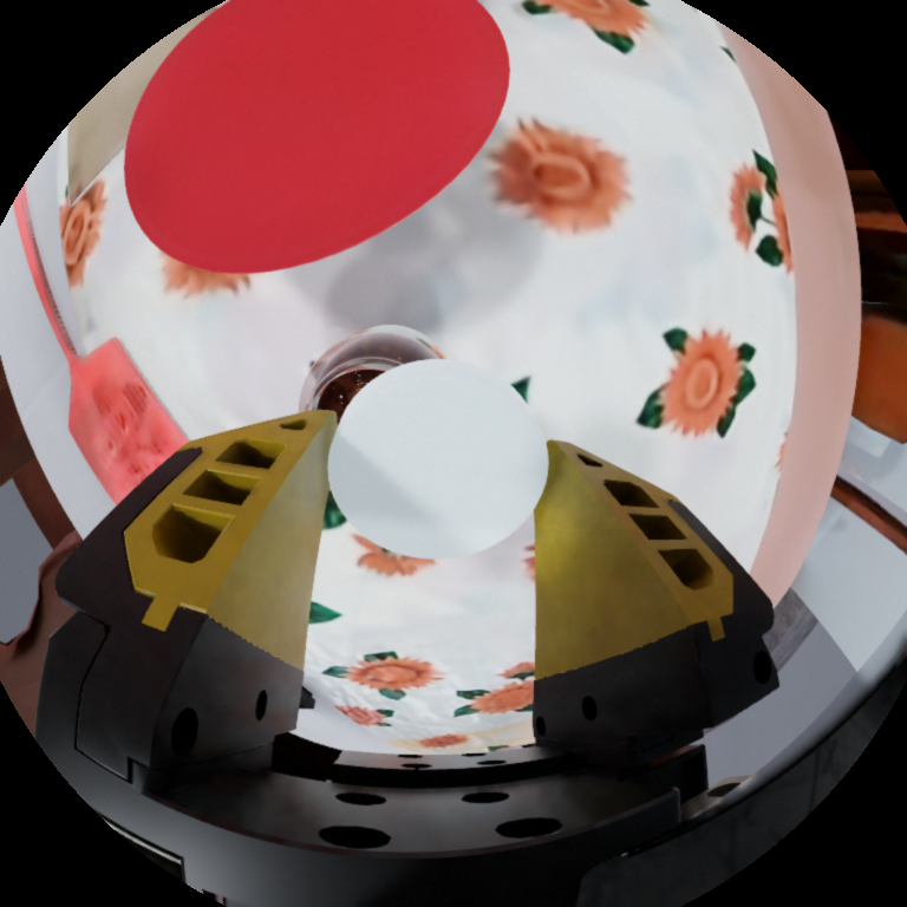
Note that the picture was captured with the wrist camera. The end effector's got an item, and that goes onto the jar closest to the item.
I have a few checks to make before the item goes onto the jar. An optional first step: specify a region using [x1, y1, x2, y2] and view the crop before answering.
[150, 170, 650, 670]
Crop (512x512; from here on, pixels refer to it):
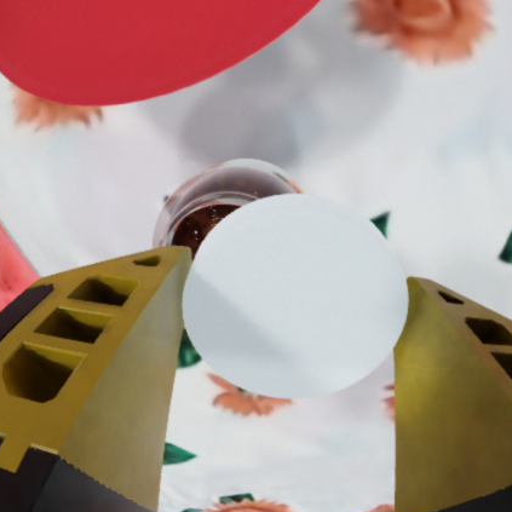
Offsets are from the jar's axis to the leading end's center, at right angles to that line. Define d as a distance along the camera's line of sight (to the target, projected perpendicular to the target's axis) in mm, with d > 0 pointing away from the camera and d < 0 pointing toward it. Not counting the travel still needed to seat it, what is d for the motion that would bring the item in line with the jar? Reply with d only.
7.7
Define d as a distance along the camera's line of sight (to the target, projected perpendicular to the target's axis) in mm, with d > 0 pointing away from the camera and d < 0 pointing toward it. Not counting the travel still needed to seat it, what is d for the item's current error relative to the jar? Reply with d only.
-7.7
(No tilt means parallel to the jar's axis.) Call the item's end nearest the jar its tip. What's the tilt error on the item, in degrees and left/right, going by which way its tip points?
1.5° left
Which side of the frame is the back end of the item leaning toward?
Right
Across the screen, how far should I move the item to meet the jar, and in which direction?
21.4 mm to the left
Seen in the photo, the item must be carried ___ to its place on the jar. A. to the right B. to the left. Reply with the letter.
B
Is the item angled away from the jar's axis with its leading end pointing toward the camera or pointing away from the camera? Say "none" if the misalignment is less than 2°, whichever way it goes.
toward
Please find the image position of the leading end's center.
(295, 297)
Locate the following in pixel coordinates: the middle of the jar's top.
(226, 273)
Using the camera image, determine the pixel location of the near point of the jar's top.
(236, 198)
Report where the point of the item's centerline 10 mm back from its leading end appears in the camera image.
(296, 319)
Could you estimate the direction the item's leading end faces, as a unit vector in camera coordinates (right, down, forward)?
[-0.08, -0.52, 0.85]
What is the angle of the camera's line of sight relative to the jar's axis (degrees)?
24.7°
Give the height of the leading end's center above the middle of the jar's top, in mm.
25.3 mm
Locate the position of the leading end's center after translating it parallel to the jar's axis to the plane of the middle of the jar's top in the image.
(292, 262)
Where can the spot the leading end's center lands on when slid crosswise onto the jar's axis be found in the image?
(212, 309)
